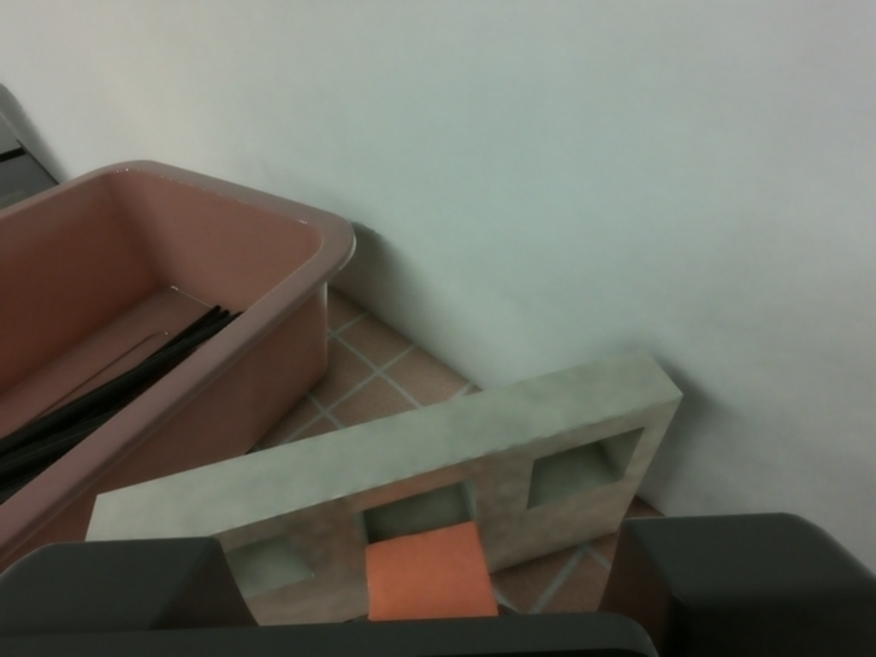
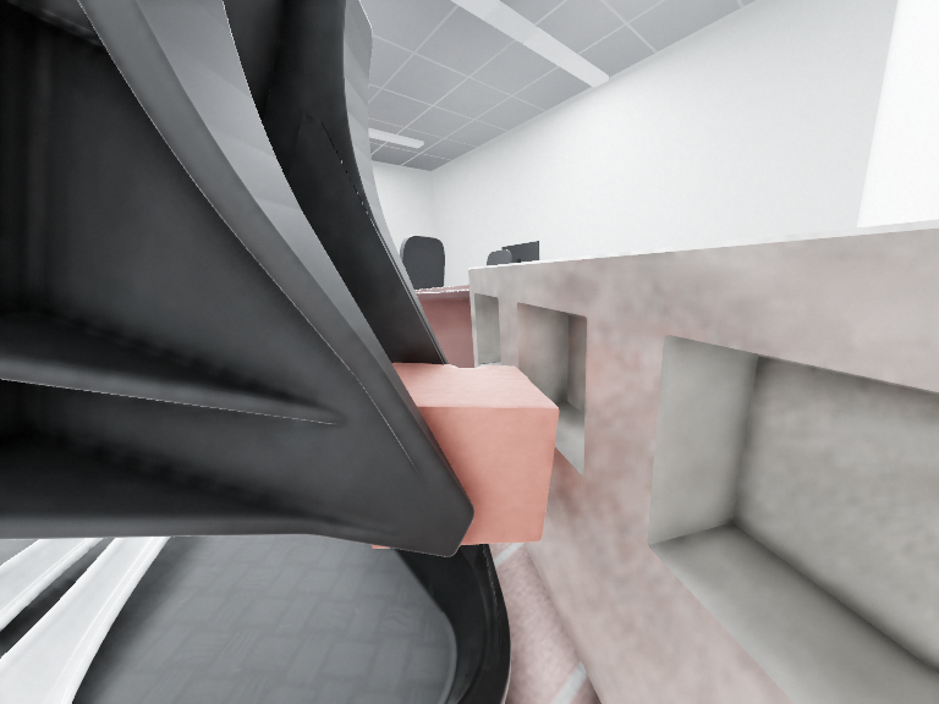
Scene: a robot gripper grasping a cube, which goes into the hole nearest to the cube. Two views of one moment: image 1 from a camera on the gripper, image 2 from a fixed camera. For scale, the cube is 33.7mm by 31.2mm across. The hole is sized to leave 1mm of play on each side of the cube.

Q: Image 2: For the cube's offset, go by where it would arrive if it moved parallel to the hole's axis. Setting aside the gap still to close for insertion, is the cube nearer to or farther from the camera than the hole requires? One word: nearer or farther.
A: farther
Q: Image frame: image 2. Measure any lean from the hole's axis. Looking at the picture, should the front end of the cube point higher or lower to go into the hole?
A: higher
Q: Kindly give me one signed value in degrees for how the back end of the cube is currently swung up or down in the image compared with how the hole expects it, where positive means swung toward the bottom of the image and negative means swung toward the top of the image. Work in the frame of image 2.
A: -9.5°
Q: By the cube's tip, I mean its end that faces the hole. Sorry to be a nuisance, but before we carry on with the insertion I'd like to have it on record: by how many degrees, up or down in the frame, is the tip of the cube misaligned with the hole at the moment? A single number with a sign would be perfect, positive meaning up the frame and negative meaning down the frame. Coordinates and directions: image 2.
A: -9.5°
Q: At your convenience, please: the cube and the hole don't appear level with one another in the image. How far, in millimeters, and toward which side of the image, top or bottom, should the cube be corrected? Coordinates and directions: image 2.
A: Toward the top, 15.2 mm
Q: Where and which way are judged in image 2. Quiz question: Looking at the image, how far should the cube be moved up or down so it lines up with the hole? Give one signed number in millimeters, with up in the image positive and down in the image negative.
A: +15.2 mm
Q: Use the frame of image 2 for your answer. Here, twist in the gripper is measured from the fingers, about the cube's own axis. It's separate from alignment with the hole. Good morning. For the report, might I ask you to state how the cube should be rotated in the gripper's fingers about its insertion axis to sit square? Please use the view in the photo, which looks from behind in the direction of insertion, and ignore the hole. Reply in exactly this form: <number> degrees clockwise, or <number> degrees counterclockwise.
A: 5.1 degrees clockwise
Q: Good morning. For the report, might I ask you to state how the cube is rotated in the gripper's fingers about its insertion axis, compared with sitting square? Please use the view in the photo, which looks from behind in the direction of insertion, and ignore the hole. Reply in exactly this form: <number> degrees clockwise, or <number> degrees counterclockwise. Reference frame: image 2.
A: 5.1 degrees counterclockwise
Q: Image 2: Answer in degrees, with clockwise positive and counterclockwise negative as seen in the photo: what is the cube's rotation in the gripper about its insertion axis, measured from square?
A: -5.1°
